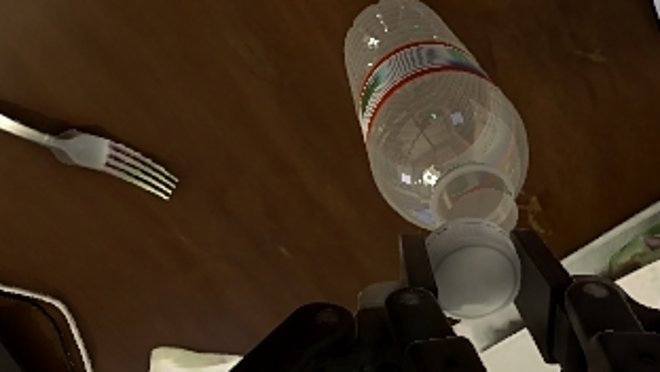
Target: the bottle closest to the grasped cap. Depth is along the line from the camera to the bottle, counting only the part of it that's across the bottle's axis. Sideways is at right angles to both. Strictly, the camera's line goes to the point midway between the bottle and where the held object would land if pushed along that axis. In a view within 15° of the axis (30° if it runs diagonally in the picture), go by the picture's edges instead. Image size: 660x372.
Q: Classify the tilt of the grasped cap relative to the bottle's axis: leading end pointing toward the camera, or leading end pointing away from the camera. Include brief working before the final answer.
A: If it were straight, the grasped cap would be seen about 42° from end-on
It's seen about 33° from end-on
Its tail end leans 42 - 33 = 9° toward the camera, so its leading end points away from the camera
Answer: Away
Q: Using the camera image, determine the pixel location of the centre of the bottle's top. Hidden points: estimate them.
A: (481, 220)
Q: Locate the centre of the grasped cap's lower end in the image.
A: (466, 259)
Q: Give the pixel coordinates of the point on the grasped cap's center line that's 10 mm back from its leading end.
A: (472, 278)
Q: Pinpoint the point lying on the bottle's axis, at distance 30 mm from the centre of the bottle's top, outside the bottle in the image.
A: (512, 281)
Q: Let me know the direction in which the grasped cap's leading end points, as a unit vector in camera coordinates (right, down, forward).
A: [-0.03, -0.36, 0.93]
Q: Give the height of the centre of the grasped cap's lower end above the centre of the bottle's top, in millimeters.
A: 18.8 mm
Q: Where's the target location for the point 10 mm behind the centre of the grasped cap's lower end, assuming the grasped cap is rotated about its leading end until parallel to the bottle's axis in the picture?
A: (475, 282)
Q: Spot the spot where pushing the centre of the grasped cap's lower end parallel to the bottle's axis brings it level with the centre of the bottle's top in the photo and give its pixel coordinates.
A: (451, 223)
